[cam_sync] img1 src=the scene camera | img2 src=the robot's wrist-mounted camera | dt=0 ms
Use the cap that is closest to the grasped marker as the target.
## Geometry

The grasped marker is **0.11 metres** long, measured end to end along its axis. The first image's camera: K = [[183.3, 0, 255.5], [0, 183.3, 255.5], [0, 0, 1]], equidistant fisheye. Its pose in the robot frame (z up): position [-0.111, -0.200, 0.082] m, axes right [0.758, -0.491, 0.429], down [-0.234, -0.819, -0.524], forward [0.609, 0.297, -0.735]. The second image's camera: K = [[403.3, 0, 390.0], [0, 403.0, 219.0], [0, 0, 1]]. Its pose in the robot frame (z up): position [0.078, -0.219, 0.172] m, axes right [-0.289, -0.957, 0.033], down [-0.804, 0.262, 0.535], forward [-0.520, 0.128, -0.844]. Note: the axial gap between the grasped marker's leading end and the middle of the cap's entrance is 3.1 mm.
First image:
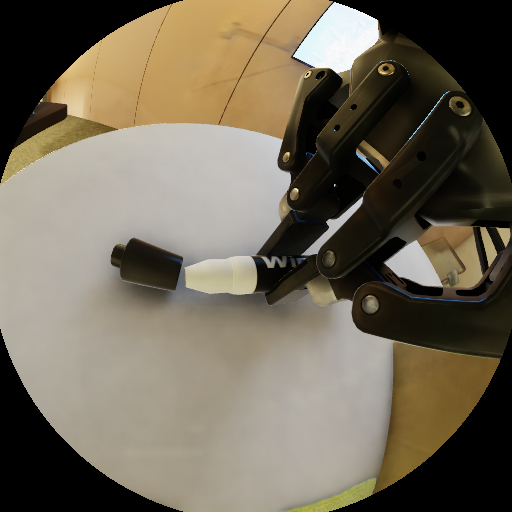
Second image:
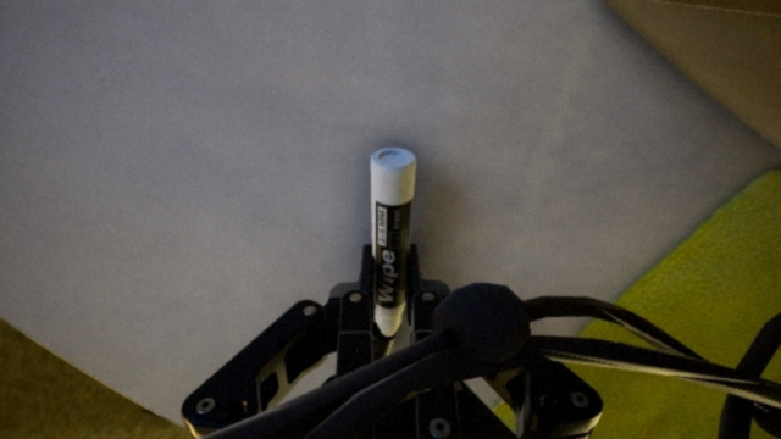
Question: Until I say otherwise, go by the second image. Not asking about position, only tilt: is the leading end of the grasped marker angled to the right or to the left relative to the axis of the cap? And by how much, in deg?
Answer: 13° right

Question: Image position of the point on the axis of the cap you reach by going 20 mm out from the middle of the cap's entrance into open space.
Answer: (393, 305)

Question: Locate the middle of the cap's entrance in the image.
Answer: (383, 330)

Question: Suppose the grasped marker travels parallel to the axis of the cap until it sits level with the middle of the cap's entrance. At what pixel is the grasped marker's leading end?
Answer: (386, 334)

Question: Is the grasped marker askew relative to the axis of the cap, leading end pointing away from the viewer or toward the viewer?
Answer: away

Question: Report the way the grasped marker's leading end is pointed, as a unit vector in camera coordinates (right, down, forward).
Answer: [-0.02, 0.81, 0.59]

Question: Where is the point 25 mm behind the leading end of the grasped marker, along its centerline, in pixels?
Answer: (389, 300)

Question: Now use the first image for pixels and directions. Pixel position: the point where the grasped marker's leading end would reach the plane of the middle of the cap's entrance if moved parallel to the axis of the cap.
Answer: (177, 275)

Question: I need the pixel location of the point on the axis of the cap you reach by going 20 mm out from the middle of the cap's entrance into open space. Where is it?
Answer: (222, 285)

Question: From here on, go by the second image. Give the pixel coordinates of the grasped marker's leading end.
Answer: (388, 330)

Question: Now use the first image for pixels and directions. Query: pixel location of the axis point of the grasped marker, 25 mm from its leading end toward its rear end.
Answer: (241, 275)

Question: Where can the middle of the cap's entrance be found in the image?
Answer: (178, 273)

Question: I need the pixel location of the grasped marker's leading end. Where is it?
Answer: (185, 277)

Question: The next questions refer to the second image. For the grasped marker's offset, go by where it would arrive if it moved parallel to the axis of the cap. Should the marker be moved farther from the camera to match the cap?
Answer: Yes

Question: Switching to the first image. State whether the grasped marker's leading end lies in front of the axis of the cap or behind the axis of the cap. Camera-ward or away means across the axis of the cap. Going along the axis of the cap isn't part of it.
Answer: in front
